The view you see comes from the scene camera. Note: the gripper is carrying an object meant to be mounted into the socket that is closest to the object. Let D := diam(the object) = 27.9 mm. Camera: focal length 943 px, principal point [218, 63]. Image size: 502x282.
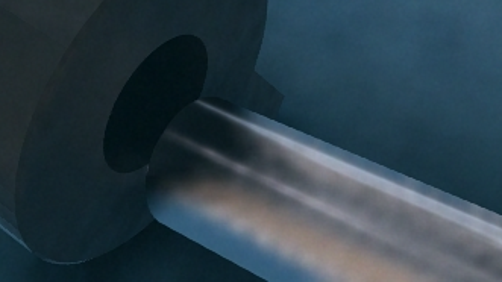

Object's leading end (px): [192, 161]
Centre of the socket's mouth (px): [158, 104]
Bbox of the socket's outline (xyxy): [103, 34, 207, 173]
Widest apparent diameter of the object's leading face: 138 px
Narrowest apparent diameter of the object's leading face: 78 px
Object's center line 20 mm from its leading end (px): [270, 198]
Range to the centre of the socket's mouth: 18.2 cm
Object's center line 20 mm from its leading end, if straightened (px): [271, 212]
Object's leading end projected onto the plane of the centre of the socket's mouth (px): [171, 147]
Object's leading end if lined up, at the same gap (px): [180, 119]

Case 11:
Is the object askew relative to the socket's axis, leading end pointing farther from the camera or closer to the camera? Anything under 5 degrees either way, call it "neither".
Farther

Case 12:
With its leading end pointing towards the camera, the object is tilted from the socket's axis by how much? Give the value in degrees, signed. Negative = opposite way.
-11

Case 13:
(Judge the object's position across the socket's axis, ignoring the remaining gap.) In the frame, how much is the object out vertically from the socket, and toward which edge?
5.6 mm, toward the bottom edge

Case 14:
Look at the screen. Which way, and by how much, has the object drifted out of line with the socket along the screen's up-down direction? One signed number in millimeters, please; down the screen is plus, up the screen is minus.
+5.6 mm

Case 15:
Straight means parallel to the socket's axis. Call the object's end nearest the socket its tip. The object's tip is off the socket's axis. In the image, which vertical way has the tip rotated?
Down

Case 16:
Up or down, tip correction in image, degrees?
Up 6°

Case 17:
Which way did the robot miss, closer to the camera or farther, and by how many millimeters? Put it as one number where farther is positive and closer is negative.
+15.5 mm

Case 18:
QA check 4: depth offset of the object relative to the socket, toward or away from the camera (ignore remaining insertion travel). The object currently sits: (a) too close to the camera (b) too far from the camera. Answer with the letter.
b
